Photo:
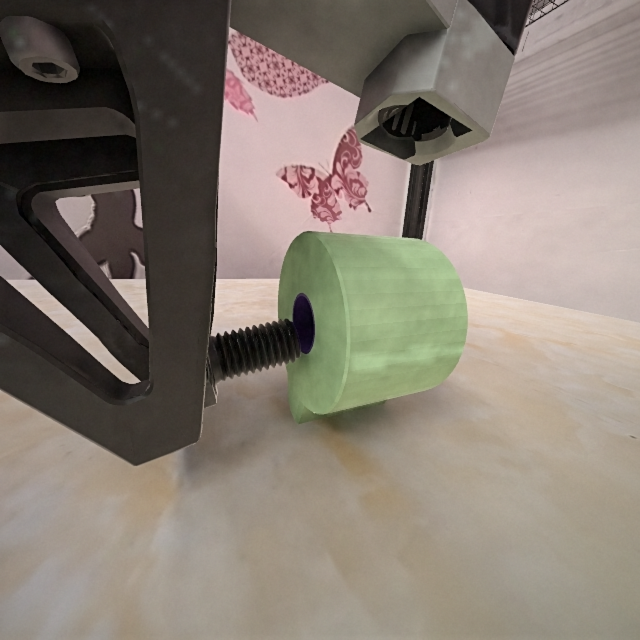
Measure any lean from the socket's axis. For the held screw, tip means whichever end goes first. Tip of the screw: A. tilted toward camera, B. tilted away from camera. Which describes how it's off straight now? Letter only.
A

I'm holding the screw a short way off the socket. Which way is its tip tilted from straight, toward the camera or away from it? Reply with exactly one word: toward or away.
toward

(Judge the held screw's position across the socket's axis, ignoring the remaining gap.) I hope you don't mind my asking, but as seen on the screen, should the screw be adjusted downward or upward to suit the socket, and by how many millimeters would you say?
Upward, 4.3 mm

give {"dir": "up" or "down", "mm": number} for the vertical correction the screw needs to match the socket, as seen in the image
{"dir": "up", "mm": 4.3}

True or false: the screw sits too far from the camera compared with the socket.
True

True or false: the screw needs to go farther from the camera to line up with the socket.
False

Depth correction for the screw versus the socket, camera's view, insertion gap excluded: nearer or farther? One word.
nearer

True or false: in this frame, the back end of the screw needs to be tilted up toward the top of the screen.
True
